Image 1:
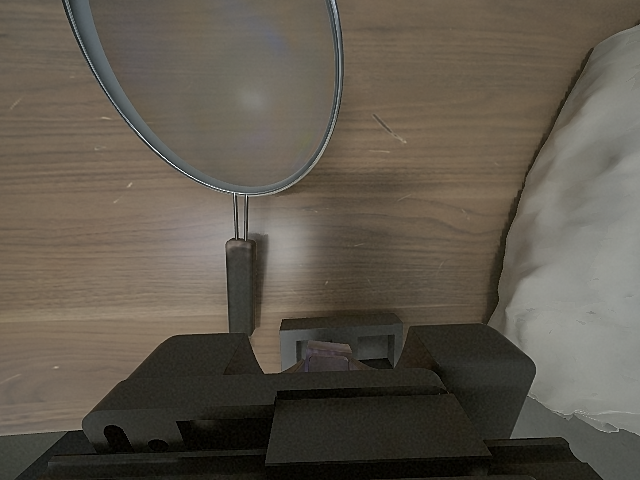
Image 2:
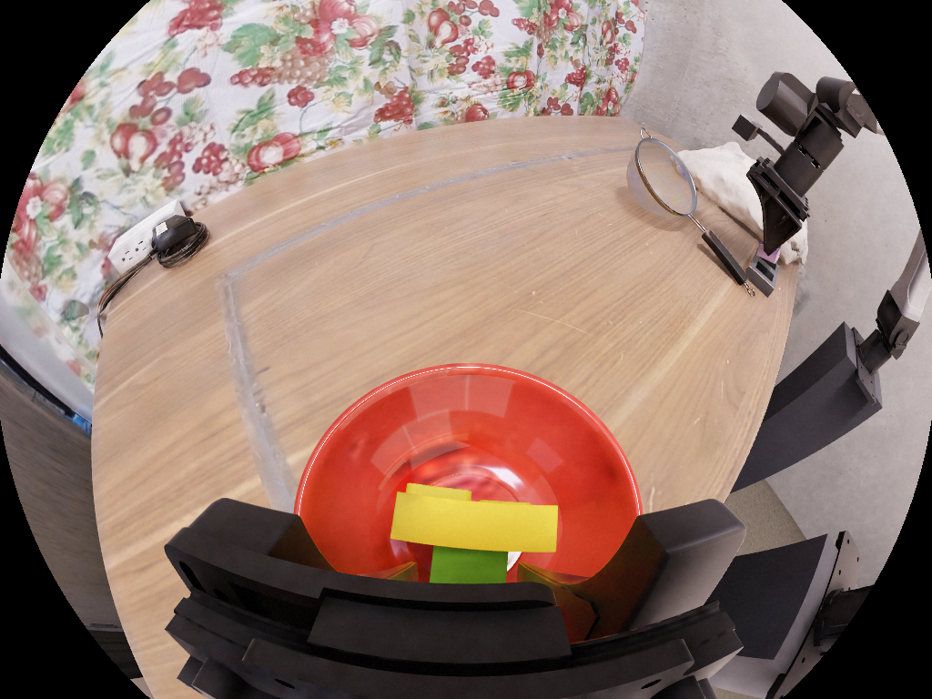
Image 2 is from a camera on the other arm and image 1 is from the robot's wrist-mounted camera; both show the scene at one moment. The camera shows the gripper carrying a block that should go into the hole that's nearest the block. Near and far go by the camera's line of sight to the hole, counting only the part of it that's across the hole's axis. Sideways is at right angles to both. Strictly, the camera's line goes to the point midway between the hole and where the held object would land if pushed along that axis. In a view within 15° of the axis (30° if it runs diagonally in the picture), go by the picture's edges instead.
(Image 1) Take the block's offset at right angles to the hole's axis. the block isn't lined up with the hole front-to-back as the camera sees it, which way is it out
forward, toward the camera
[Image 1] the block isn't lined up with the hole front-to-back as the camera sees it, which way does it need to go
back, away from the camera
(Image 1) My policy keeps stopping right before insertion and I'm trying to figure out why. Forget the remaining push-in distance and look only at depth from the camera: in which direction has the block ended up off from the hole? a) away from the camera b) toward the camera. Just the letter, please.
b
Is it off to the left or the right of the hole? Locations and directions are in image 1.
right
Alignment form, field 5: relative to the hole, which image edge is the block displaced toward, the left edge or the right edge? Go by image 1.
Right edge
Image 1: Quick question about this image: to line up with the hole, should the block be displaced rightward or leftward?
It should be displaced leftward.
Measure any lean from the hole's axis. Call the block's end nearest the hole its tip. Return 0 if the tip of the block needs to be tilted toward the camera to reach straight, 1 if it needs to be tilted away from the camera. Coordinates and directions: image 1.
0
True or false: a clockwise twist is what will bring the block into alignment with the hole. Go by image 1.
False
